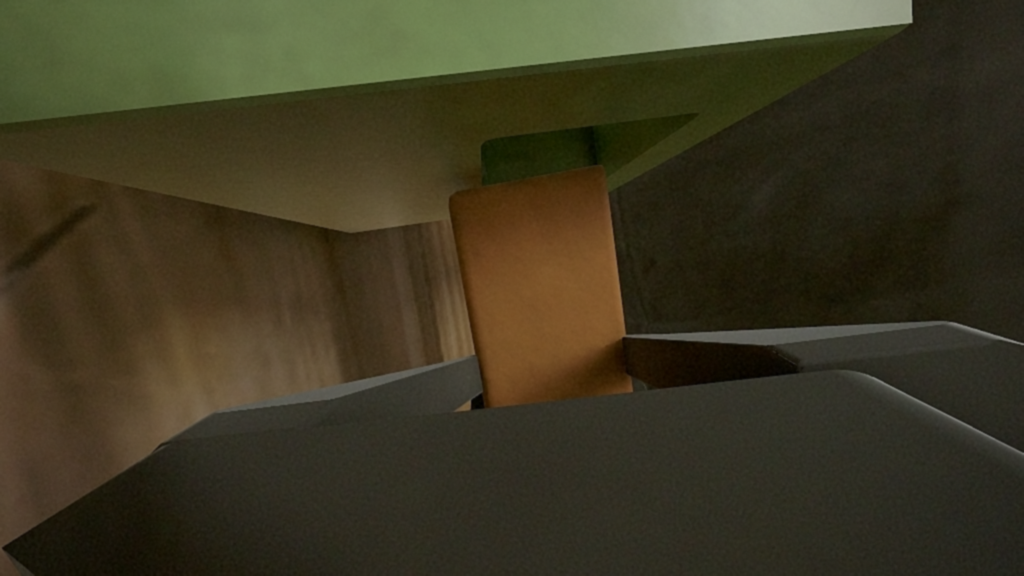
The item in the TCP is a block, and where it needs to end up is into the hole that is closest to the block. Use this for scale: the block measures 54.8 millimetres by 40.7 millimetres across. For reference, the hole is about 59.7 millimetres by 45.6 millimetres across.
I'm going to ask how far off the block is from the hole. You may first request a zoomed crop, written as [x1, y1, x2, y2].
[300, 96, 780, 576]
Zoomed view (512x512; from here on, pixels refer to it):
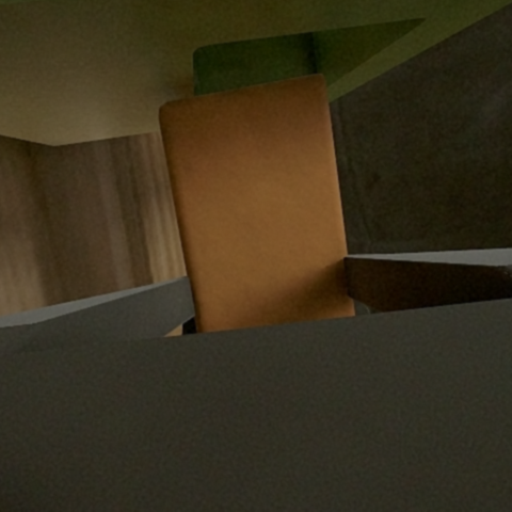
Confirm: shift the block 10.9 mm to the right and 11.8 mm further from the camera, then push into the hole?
Not yet. That move goes the wrong way. Turn the block 10.4° clockwise, as seen from its rear end. Shift the block 10.9 mm to the right and 11.8 mm nearer to the camera. Then push it straight in.
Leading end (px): x=242, y=103
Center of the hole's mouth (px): x=277, y=76
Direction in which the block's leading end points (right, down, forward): [-0.16, -0.98, -0.12]
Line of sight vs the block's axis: 81.1°
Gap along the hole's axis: 3.1 mm
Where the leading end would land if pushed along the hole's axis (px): x=241, y=93
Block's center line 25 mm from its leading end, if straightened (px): x=254, y=183
